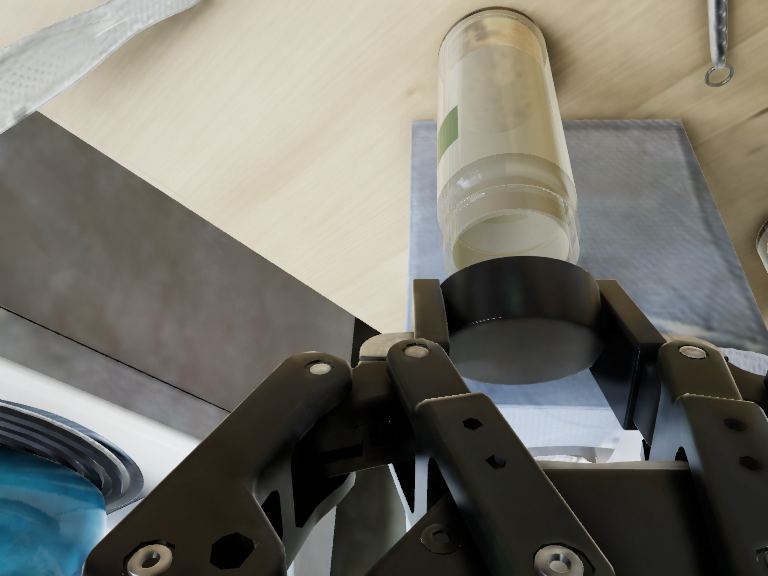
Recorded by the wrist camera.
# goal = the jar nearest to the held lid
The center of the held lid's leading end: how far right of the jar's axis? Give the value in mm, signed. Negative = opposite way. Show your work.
Leading end at [514, 299], jar at [510, 257]
Gap along the axis ≈ 14.5 mm
Pushed straight on, it lands at [510, 257]
Its miss has a component of 0.2 px right
Scale that way ≈ 3.74 px/mm
Offset = 0.2 / 3.74 = 0.1 mm
Final answer: 0.1
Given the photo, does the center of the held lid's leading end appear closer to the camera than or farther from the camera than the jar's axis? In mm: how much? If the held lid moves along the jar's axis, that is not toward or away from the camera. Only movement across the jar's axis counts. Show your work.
Leading end at [514, 299], jar at [510, 257]
Gap along the axis ≈ 14.5 mm
Pushed straight on, it lands at [510, 257]
Its miss has a component of 0.1 px closer to the camera
Scale that way ≈ 2.48 px/mm
Offset = 0.1 / 2.48 = 0.0 mm
Final answer: 0.0 mm
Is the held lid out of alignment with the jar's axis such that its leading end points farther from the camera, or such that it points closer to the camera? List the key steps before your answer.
If it were straight, the held lid would be seen about 51° from end-on
It's seen about 61° from end-on
Its rear end leans 61 - 51 = 10° farther from the camera, so its leading end points closer to the camera
Final answer: Closer
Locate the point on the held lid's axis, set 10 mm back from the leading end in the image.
[517, 333]
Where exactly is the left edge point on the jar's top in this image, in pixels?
[443, 265]
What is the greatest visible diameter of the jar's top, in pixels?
136
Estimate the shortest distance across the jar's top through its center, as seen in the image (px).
90
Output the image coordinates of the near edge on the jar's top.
[505, 209]
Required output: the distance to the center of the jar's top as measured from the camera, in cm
17.6 cm
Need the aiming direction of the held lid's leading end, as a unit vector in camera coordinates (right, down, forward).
[0.04, -0.86, 0.51]
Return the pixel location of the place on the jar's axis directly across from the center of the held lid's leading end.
[514, 299]
